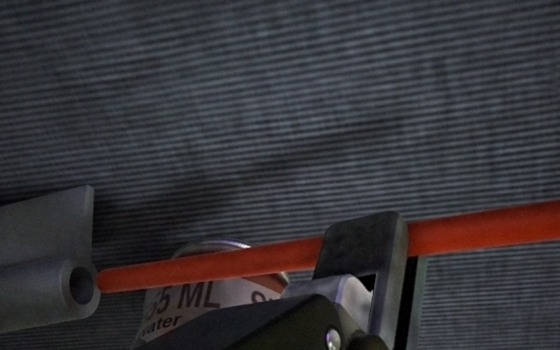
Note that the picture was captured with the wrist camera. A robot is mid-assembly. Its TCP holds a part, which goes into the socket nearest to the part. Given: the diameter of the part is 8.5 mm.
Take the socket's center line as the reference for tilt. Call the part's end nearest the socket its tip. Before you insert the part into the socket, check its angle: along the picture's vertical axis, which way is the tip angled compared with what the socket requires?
Up
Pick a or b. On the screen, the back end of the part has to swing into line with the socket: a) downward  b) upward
b
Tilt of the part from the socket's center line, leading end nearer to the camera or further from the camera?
Further
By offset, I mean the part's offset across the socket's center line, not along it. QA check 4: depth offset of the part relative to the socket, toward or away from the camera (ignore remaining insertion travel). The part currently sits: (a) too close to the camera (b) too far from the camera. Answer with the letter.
b
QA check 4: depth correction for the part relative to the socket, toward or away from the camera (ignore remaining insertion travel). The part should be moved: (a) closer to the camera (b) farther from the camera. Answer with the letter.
a
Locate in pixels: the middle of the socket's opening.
(81, 285)
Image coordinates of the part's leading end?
(105, 281)
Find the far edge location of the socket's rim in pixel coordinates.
(93, 283)
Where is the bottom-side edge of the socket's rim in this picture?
(84, 304)
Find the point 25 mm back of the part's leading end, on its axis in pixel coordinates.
(152, 274)
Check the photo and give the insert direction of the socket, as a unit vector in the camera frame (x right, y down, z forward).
[-0.93, 0.22, 0.29]
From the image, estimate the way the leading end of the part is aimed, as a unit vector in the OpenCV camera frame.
[-0.80, 0.19, 0.57]
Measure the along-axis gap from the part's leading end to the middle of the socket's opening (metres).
0.0085 m
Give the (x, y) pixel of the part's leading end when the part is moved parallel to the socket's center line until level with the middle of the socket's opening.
(85, 285)
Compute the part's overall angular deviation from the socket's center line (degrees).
18°
